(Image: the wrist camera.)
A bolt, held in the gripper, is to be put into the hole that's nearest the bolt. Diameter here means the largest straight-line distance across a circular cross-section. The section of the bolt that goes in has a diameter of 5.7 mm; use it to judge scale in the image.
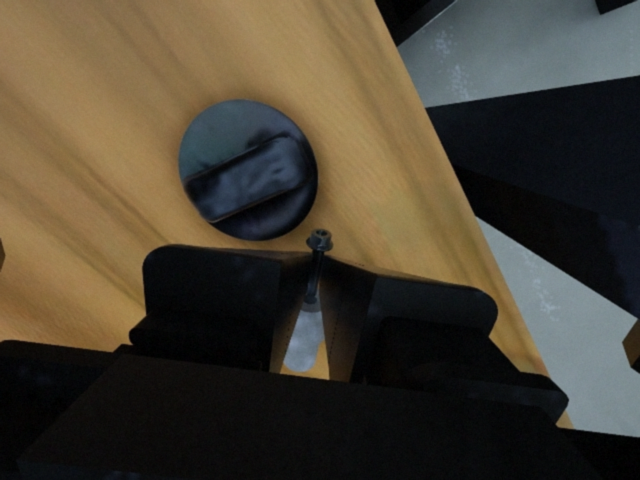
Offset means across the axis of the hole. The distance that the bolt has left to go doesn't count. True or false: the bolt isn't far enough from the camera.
False

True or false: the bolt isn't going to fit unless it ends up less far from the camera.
True

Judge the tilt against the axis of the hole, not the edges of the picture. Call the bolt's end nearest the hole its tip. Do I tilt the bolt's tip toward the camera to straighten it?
Yes.

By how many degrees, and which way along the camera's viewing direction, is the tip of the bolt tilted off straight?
3° away from the camera
